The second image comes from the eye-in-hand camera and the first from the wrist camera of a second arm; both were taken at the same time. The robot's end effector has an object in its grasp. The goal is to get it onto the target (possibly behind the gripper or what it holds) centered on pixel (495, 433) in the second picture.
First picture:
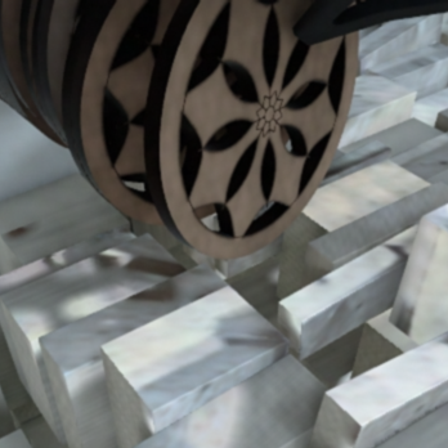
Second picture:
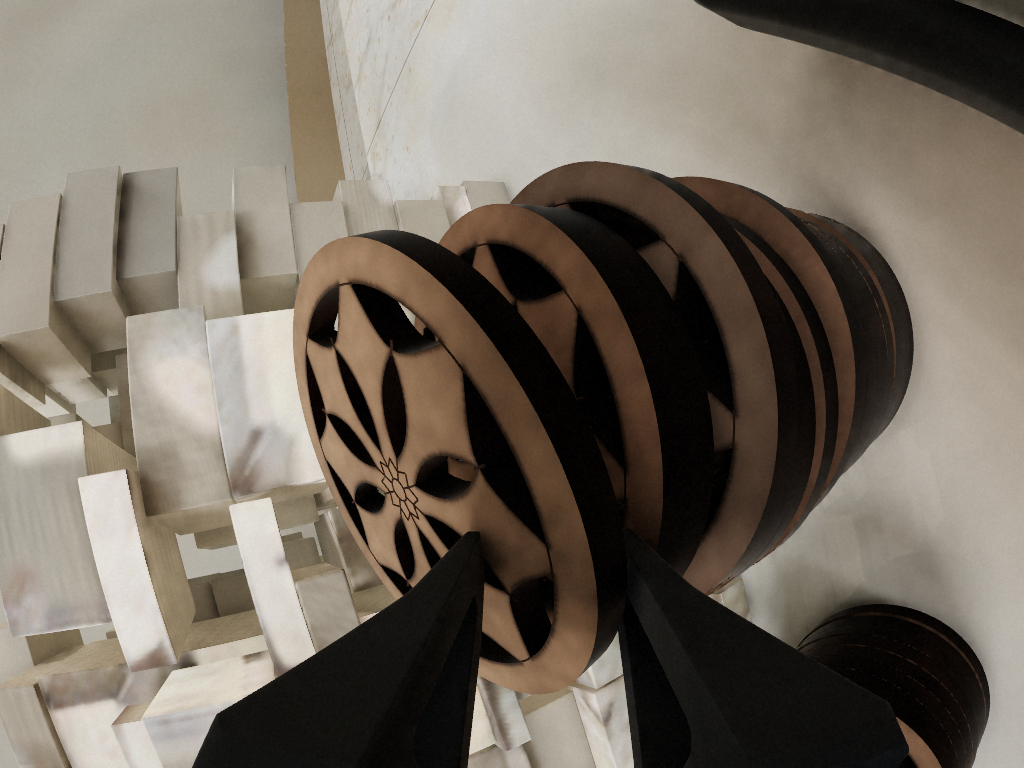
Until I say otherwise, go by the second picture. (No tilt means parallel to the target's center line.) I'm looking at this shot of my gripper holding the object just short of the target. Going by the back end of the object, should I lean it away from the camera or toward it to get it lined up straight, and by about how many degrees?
Away from the camera, 7°
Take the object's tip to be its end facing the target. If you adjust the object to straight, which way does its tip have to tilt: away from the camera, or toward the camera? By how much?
Toward the camera, 7 degrees
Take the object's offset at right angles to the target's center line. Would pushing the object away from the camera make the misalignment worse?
No
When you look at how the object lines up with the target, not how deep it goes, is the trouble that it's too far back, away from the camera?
No
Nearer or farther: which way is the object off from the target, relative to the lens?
Nearer
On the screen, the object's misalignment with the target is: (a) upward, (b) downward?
(b) downward
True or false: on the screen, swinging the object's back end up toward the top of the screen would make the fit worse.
False
